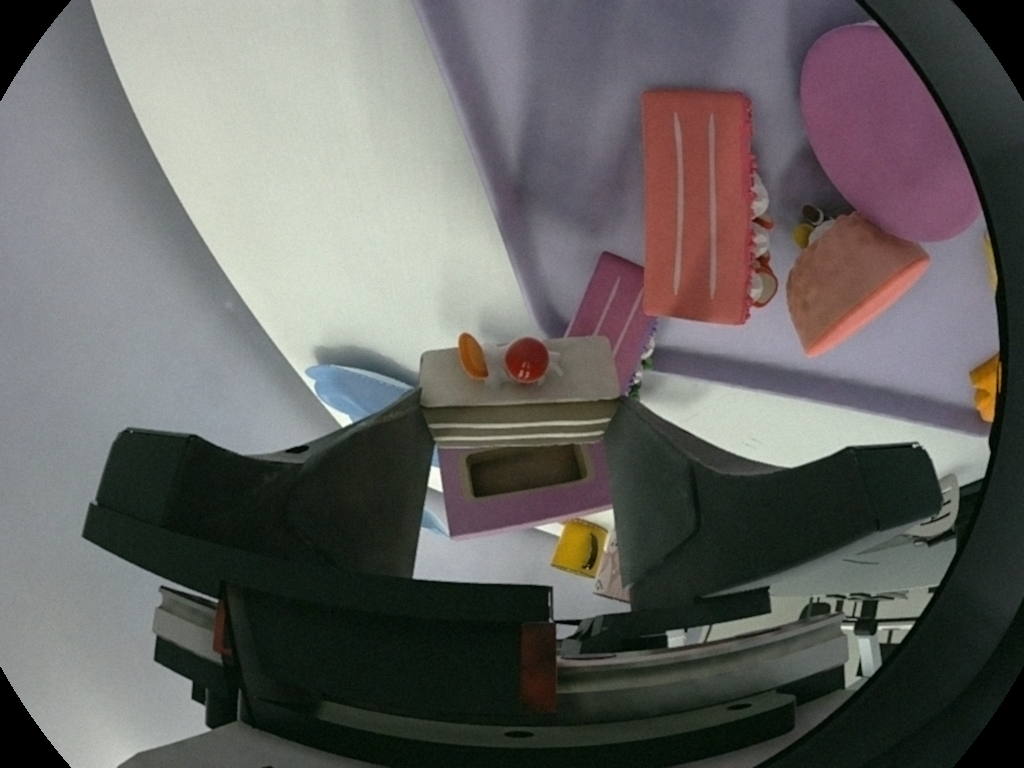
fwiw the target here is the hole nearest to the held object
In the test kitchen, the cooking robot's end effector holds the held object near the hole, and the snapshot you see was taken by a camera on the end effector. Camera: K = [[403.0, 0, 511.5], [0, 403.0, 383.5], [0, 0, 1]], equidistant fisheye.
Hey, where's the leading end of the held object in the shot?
[516, 417]
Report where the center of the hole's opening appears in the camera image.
[526, 466]
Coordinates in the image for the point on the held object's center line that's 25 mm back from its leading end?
[517, 386]
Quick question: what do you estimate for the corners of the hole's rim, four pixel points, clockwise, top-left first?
[464, 453], [576, 431], [588, 477], [472, 501]
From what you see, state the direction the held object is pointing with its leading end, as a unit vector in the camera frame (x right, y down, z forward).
[-0.01, 0.51, 0.86]
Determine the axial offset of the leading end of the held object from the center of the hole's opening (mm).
75.4 mm
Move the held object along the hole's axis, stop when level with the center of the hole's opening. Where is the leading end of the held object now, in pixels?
[517, 468]
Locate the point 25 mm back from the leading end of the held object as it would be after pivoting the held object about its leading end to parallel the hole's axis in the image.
[515, 389]
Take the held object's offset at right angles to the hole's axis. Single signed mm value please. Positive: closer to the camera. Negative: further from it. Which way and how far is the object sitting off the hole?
1.6
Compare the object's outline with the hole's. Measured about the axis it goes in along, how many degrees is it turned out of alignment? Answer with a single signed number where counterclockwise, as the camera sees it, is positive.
-7.8 degrees
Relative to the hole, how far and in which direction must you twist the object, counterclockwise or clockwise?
Twist it 7.8° counterclockwise.
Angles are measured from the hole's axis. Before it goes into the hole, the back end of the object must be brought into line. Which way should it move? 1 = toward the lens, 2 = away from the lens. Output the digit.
1
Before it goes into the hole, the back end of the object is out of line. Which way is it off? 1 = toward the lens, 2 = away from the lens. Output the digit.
2
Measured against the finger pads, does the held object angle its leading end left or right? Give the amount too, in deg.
left, 0.7°
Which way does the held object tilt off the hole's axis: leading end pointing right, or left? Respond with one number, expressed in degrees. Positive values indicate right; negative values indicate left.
-1.4
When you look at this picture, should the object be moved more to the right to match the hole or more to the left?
right
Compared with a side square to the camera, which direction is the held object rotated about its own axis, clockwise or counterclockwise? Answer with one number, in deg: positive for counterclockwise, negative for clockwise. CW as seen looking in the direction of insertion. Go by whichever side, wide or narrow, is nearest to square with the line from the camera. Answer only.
5.6
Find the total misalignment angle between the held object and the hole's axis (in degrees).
3.5°
